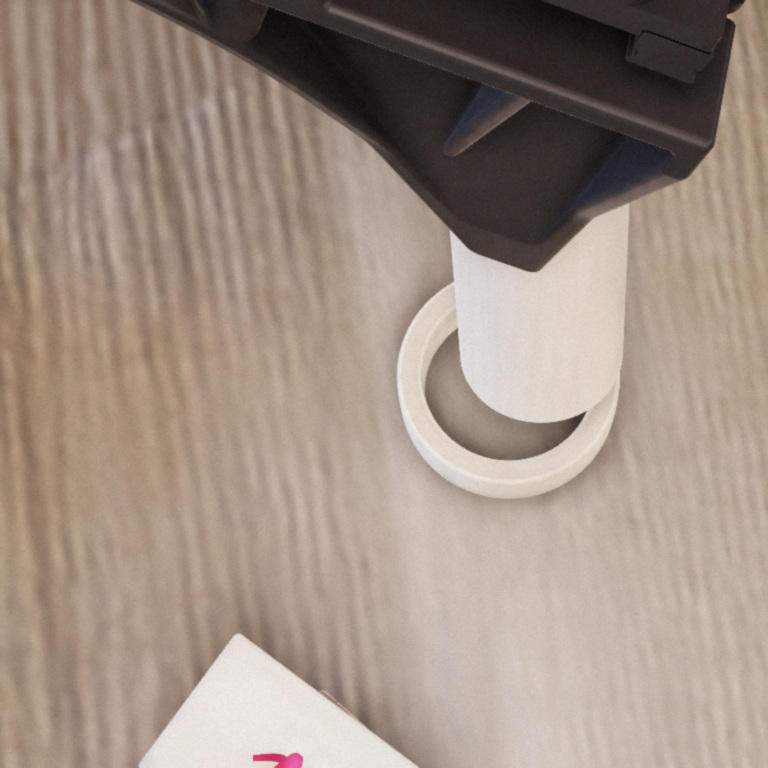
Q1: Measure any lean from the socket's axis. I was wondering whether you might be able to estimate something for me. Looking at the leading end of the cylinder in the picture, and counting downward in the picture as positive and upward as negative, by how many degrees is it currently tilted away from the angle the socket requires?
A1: +16°
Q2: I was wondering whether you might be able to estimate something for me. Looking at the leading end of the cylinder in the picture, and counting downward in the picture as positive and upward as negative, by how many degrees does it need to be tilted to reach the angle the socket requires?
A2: -16°
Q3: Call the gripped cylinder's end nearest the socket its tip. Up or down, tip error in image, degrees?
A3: Down 16°
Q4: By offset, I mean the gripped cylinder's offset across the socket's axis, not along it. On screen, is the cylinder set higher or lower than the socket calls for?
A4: higher
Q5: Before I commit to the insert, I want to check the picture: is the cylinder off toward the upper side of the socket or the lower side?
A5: It's off toward the upper side in the picture.
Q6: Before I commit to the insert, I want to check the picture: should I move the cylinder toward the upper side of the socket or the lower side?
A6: Move it toward the lower side in the picture.
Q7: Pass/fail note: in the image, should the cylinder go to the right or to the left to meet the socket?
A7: To the left
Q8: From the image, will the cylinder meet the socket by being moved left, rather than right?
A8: Yes
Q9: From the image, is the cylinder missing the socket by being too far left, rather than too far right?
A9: No
